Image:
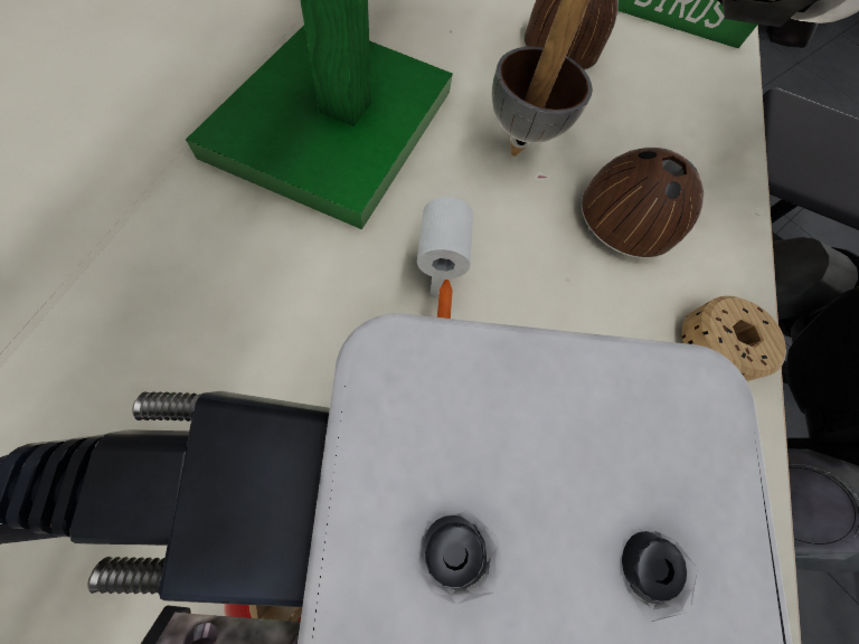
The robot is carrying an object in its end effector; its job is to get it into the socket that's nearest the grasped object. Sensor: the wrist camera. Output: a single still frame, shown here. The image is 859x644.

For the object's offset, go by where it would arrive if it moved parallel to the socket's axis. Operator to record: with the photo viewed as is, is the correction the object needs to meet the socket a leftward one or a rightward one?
Leftward
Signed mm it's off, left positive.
-2.3 mm
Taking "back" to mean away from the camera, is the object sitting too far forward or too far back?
too far back
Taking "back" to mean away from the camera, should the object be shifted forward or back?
forward
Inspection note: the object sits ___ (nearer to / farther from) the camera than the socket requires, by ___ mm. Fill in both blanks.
Farther from, 1.8 mm
